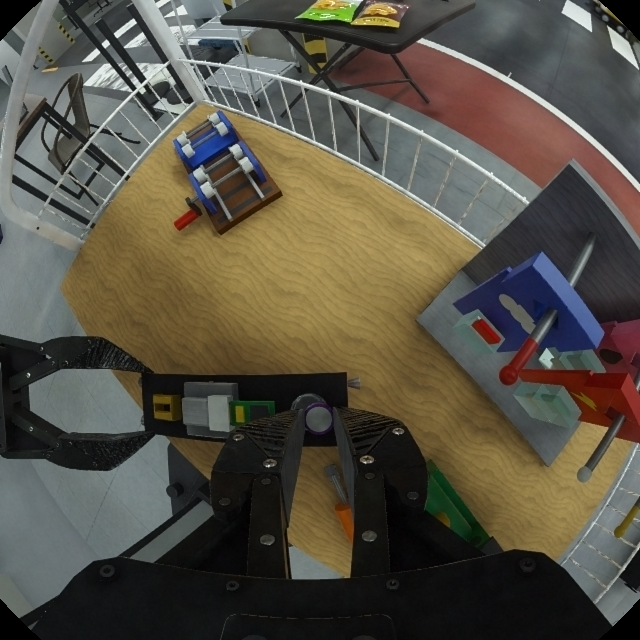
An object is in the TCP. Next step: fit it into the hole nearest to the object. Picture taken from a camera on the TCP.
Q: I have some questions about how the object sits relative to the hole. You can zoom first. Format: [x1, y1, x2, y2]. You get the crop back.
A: [270, 370, 370, 470]
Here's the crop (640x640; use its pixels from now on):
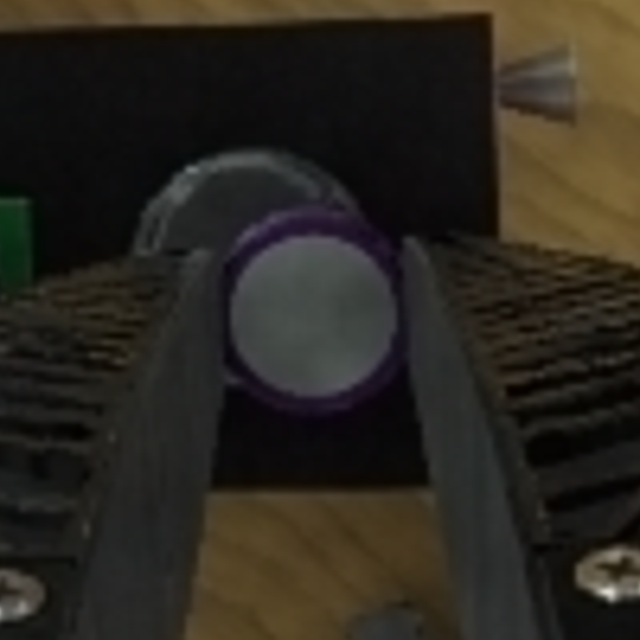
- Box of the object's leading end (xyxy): [217, 206, 410, 393]
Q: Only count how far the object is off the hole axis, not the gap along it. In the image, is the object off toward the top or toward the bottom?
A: Bottom
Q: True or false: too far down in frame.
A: True
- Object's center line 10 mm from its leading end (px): (312, 316)
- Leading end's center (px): (313, 300)
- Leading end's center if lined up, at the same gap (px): (242, 278)
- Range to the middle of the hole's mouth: 18.2 cm
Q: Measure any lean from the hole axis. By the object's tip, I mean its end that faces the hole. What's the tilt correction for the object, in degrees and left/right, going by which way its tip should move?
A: 6° right
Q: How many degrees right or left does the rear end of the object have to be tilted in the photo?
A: 6° left.
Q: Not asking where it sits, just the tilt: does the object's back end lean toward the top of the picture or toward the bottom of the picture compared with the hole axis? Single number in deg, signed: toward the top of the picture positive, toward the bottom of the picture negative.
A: 3
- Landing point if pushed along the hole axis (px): (317, 294)
